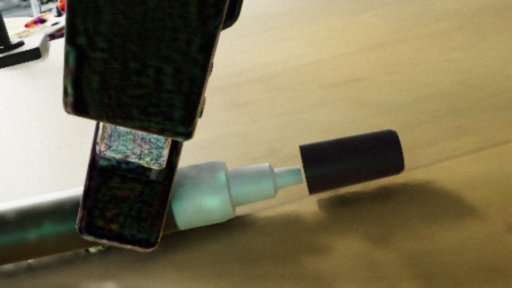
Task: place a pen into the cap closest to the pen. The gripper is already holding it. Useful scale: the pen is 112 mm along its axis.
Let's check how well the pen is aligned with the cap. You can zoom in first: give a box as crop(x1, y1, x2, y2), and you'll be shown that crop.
crop(180, 100, 330, 250)
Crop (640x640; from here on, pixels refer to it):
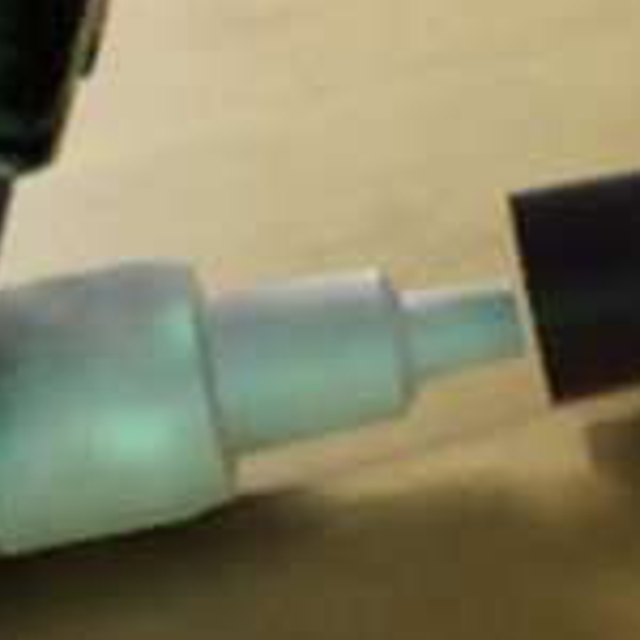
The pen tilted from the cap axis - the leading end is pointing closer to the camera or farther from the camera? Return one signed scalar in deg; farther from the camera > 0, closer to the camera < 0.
+1
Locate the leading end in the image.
(519, 317)
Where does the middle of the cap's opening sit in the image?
(529, 300)
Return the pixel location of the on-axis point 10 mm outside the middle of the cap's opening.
(379, 331)
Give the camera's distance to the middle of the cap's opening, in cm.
19.1 cm
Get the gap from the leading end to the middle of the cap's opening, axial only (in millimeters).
0.9
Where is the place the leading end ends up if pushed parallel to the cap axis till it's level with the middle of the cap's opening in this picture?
(532, 314)
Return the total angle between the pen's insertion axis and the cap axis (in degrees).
1
